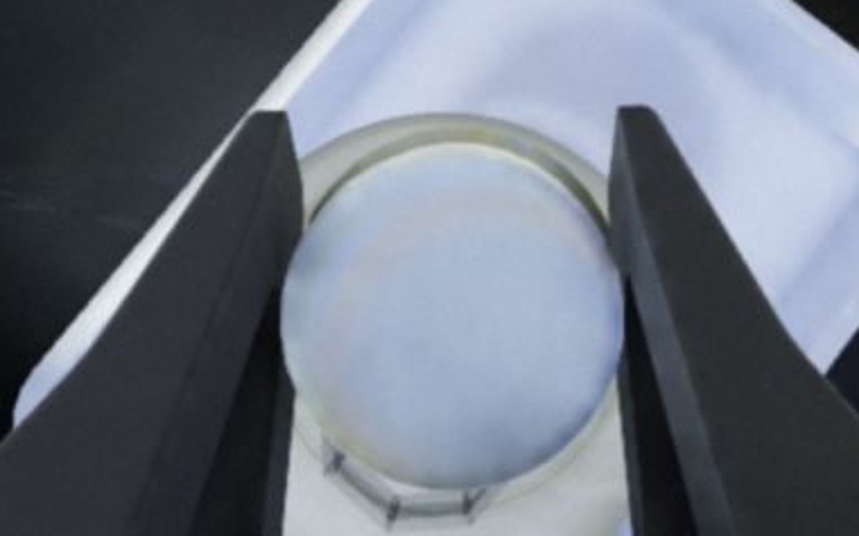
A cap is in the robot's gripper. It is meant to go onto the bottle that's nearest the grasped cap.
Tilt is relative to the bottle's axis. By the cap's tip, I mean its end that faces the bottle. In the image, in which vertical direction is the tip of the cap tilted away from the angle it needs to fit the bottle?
Up

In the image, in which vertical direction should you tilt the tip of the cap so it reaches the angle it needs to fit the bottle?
Down

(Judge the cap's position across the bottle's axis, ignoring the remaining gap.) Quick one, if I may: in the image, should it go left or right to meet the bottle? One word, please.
left

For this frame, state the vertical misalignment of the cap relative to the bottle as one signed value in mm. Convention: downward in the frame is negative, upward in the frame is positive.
+16 mm
